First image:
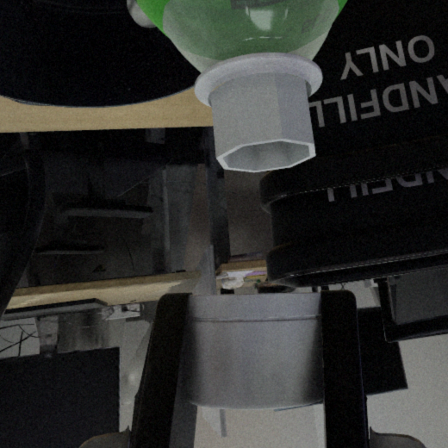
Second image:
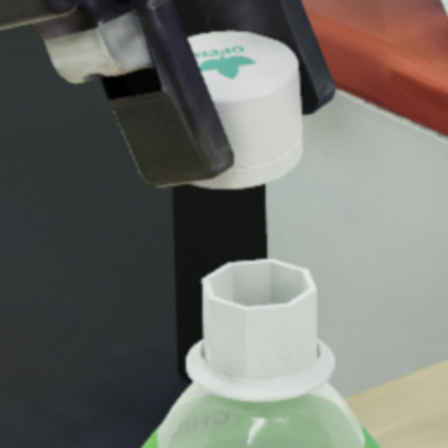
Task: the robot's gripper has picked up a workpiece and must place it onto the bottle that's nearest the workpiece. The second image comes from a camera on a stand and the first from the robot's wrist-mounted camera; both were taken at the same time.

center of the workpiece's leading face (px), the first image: (258, 293)
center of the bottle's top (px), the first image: (267, 157)
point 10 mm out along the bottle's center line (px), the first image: (271, 197)
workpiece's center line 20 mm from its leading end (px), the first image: (258, 393)
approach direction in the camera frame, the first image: [-0.13, -0.94, 0.33]
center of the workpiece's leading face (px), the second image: (230, 152)
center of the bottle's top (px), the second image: (259, 283)
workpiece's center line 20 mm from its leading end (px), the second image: (226, 66)
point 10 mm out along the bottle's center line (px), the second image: (258, 241)
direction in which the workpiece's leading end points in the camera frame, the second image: [0.04, 0.83, 0.56]
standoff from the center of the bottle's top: 31.4 mm
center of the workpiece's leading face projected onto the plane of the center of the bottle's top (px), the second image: (232, 289)
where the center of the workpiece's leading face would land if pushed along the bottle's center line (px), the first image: (244, 156)

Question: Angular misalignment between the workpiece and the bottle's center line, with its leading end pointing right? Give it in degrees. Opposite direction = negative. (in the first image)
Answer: 6

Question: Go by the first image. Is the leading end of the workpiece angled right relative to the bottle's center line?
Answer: yes

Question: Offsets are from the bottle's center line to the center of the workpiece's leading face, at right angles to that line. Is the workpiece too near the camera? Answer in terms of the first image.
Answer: Yes

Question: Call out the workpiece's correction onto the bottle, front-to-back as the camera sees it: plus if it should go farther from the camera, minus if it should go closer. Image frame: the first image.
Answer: +2.6 mm

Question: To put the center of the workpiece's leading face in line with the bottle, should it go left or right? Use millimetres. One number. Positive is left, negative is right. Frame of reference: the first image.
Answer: -5.4

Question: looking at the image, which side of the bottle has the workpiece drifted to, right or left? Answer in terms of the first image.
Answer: left

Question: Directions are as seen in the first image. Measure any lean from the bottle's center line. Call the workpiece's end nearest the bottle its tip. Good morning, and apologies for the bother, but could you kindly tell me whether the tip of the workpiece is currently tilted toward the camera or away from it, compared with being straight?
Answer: Toward

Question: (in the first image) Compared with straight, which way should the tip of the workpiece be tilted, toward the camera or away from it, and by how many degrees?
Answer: Away from the camera, 4°

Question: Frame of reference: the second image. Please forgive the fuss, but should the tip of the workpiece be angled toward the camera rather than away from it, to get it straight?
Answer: Yes

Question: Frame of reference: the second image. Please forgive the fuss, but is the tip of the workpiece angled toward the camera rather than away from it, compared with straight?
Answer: No
